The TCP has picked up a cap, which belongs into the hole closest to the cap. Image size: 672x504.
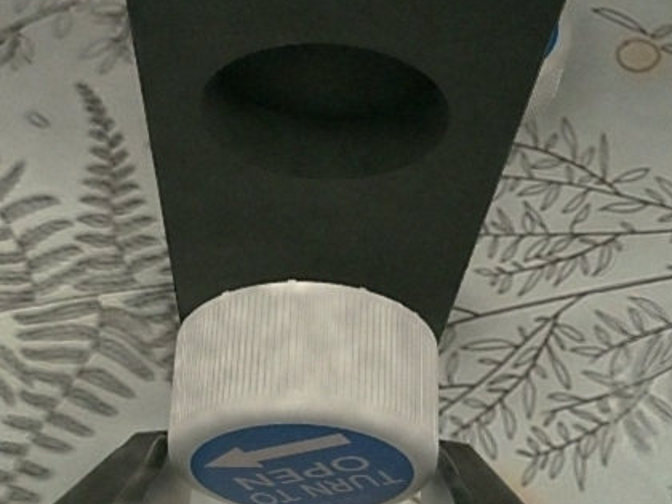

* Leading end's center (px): (306, 349)
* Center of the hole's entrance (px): (323, 118)
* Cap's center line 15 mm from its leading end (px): (301, 468)
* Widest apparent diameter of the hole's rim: 251 px
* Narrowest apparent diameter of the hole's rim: 136 px
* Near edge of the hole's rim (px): (328, 43)
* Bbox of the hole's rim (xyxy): [198, 43, 449, 179]
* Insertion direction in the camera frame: [0.07, -0.93, 0.36]
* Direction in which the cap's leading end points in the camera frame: [0.05, -0.87, 0.49]
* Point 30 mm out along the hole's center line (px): (309, 340)
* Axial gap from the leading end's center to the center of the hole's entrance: 31.3 mm
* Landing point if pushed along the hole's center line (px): (321, 116)
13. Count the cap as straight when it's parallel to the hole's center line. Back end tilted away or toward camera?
toward
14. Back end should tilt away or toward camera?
away
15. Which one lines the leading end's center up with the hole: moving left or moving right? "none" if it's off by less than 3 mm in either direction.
none
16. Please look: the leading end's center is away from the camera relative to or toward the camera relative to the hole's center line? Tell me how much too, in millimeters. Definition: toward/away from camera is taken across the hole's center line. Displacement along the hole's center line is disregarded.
Toward, 0.3 mm
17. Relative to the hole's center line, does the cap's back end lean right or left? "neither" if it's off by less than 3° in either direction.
neither
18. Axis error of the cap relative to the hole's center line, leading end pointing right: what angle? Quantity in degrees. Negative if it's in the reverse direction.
-1
